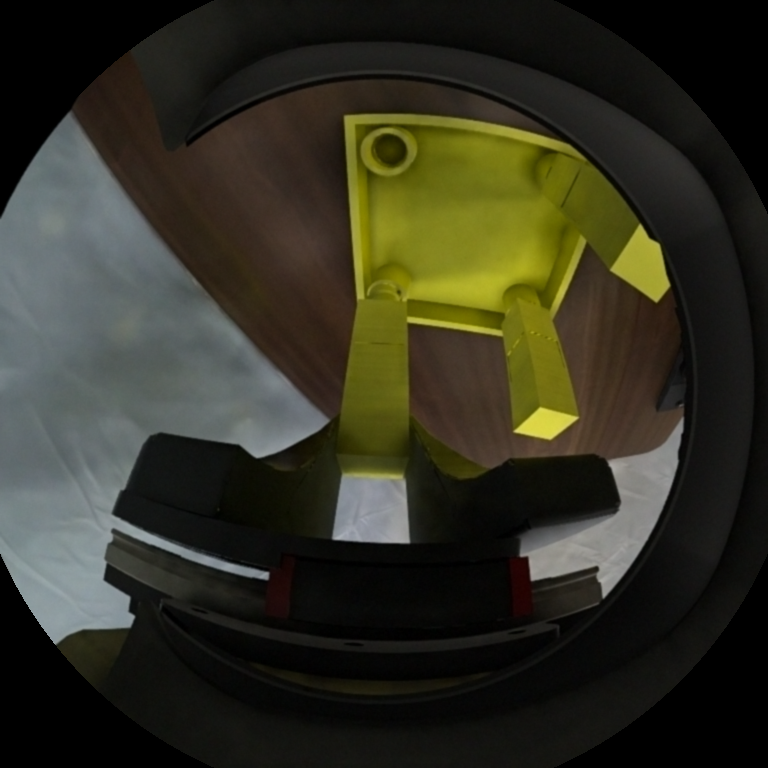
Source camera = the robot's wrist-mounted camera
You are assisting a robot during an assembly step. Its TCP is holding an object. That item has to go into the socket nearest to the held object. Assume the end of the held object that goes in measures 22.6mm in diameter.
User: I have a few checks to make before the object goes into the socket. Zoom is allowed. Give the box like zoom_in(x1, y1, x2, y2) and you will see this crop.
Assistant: zoom_in(250, 240, 460, 450)
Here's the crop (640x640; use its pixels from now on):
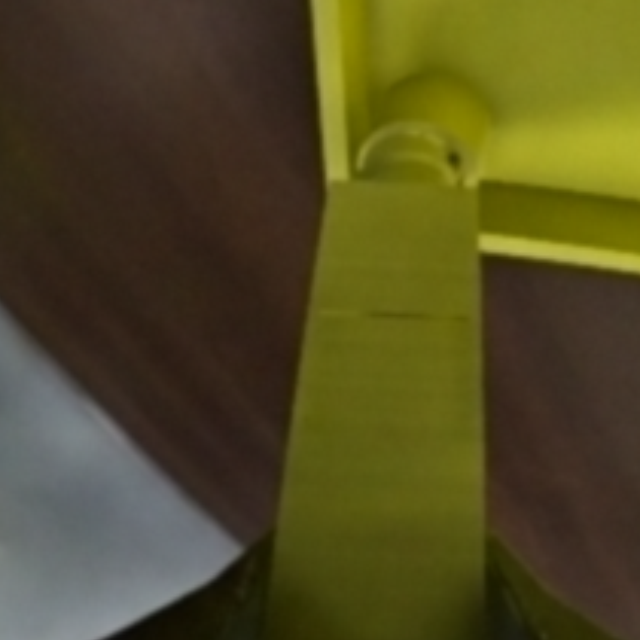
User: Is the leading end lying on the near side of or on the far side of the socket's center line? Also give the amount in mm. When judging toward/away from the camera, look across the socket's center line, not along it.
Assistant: near side, 15 mm
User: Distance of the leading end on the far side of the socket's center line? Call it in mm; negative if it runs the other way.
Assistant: -15
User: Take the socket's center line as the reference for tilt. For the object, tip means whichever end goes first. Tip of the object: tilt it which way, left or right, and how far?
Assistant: 8° to the right
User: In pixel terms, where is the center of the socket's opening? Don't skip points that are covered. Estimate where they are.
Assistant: (417, 171)
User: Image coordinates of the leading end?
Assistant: (405, 167)
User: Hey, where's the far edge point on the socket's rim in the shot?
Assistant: (406, 206)
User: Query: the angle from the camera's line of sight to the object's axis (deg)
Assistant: 37°
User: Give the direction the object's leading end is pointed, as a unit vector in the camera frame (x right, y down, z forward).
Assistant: [0.04, -0.81, 0.58]
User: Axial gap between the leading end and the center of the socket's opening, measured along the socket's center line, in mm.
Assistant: 20 mm
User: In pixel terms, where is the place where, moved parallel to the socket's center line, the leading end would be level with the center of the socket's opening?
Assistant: (419, 122)
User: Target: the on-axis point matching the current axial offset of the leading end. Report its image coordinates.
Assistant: (404, 218)
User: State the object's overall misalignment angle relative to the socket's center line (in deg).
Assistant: 8°
